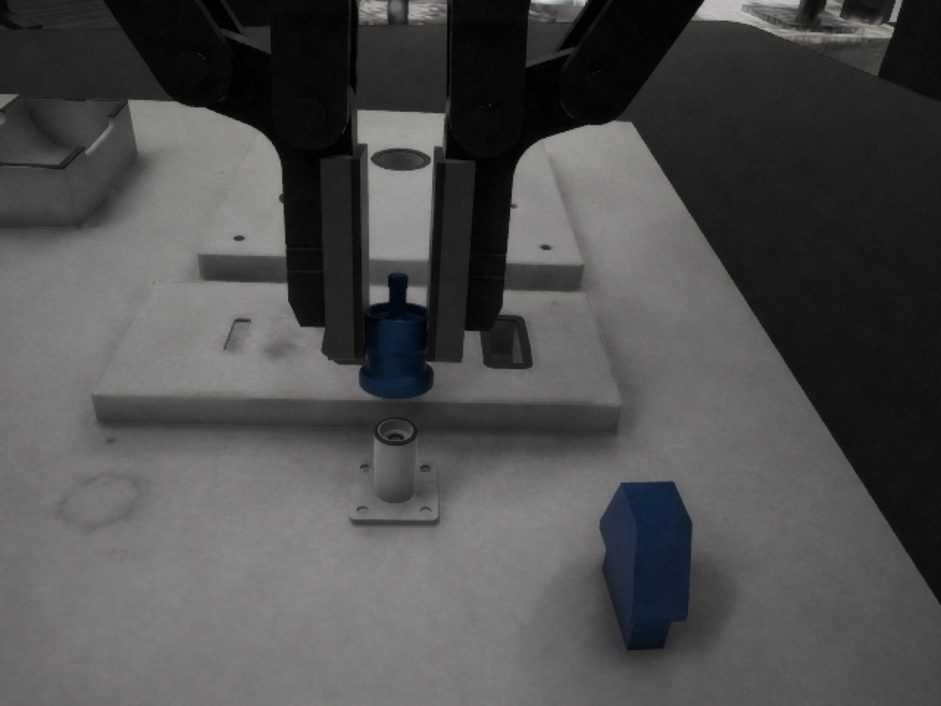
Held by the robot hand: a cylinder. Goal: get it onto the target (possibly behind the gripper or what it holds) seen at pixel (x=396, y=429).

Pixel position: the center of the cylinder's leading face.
[396, 385]
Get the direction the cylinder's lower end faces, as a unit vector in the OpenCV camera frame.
[-0.05, 0.94, 0.34]
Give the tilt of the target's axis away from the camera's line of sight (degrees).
50°
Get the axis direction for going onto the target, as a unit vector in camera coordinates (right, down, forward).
[-0.06, 0.83, 0.56]
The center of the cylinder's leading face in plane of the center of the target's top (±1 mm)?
no
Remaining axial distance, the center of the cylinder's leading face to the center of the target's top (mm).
6.3 mm
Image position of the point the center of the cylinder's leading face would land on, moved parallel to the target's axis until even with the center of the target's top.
[396, 411]
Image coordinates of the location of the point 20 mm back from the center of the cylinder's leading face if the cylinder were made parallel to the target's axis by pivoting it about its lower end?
[397, 296]
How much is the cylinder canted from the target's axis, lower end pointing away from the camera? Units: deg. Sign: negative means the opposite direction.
-14
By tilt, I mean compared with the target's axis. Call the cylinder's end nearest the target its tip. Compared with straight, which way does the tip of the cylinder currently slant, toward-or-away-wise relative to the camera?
Toward the camera
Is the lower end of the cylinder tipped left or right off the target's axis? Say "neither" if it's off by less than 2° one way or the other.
neither
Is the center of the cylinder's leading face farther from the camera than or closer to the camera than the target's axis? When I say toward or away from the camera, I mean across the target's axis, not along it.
farther
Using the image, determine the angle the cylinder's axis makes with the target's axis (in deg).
14°
